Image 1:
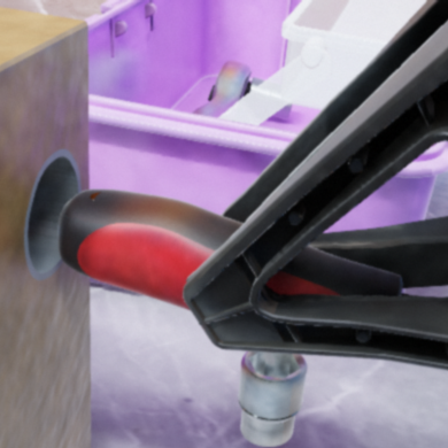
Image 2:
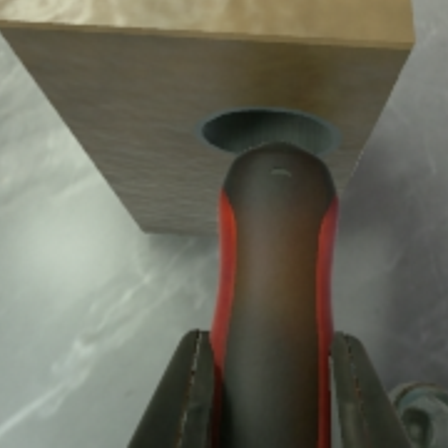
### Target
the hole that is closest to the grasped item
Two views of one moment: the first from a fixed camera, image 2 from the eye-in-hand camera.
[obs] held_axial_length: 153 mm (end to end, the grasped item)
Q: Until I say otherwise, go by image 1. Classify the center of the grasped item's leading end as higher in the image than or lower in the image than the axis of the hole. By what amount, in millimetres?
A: lower, 1 mm
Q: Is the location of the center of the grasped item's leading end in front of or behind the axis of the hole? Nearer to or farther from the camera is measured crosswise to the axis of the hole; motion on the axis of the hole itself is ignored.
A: behind
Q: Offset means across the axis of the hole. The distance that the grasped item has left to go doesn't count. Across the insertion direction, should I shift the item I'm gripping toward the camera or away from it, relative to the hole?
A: I should shift it toward the camera.
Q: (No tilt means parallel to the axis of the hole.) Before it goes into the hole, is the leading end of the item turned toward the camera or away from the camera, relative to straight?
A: toward
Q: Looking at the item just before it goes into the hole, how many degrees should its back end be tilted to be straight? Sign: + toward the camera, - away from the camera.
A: +2.8°
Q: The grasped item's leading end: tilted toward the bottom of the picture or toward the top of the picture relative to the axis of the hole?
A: up
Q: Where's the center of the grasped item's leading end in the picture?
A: (64, 221)
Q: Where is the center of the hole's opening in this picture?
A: (54, 215)
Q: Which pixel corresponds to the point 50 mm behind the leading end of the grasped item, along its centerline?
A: (303, 291)
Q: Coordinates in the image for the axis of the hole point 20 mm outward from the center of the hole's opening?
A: (152, 233)
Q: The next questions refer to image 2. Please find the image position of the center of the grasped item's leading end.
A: (280, 146)
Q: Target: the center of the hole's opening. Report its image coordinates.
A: (267, 136)
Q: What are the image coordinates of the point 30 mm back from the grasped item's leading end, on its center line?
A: (271, 345)
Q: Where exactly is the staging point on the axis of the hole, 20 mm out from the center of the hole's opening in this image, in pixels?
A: (261, 261)
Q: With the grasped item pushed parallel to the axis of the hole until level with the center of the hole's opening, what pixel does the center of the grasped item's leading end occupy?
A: (281, 141)
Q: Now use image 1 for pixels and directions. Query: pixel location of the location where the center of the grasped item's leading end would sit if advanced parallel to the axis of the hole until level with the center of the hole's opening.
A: (60, 220)
